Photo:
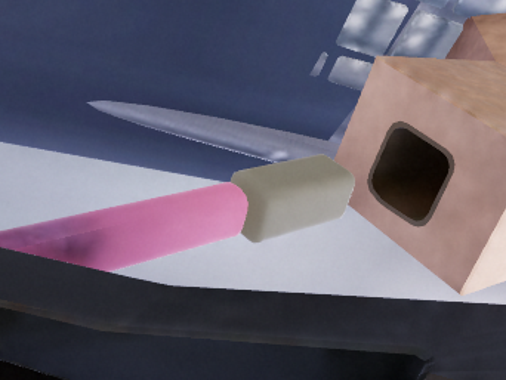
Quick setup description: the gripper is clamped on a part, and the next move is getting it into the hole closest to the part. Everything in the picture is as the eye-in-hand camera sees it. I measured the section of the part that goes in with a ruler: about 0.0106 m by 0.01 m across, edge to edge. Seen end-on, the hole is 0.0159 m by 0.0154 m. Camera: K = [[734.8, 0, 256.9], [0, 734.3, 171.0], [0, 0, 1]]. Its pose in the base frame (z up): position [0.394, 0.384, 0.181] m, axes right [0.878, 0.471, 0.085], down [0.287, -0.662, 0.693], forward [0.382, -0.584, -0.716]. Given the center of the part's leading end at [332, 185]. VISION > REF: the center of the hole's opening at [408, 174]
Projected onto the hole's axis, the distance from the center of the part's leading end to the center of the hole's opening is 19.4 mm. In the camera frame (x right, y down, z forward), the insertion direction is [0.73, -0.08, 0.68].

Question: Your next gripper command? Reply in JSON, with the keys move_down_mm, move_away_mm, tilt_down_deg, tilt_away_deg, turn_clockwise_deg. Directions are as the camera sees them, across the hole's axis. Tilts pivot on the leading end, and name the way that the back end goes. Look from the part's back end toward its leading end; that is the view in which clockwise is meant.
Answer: {"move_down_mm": -0.1, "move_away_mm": -3.2, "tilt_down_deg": -5, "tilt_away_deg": 0, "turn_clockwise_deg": 1}
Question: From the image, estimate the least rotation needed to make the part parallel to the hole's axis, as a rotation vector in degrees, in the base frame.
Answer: [-1, -4, -2]
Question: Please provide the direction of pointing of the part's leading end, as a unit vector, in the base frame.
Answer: [0.85, 0.05, -0.53]
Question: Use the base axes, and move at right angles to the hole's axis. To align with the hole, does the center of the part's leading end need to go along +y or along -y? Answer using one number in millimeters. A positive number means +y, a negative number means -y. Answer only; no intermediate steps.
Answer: 2.7
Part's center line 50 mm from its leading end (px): [99, 246]
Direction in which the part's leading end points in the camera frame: [0.72, -0.16, 0.68]
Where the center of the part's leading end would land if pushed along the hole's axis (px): [395, 177]
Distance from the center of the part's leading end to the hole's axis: 3.2 mm
